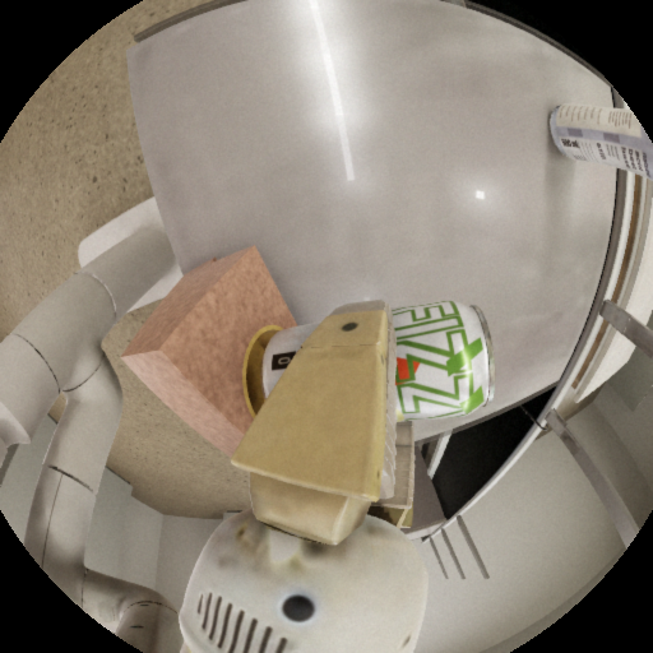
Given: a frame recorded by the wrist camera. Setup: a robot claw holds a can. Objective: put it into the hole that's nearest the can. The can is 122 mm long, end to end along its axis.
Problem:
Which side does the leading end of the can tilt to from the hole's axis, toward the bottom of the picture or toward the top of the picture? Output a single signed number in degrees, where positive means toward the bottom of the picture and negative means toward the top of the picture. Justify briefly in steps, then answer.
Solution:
Leading end at (281, 379)
50 mm back along its center line: (355, 372)
If it were straight, that would be at (355, 374)
The difference has a component of 1.9 px toward the top of the picture
At about 1.74 px/mm, that's 1.9 / 1.74 = 1.1 mm
Its rear end leans asin(1.1 / 50) = 1° that way, so its leading end points toward the bottom of the picture
Answer: 1
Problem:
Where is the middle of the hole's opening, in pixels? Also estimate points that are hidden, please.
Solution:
(279, 379)
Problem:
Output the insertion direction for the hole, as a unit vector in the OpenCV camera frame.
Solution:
[-0.91, 0.15, 0.38]
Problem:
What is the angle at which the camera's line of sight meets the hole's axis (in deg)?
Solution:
56 deg
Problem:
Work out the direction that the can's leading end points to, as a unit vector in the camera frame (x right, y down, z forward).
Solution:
[-0.92, 0.17, 0.36]
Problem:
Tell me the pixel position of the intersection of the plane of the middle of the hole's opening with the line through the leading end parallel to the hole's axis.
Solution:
(276, 380)
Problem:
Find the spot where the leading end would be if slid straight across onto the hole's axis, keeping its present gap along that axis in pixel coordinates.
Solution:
(284, 379)
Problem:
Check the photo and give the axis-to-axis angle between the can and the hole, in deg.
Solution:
2 deg
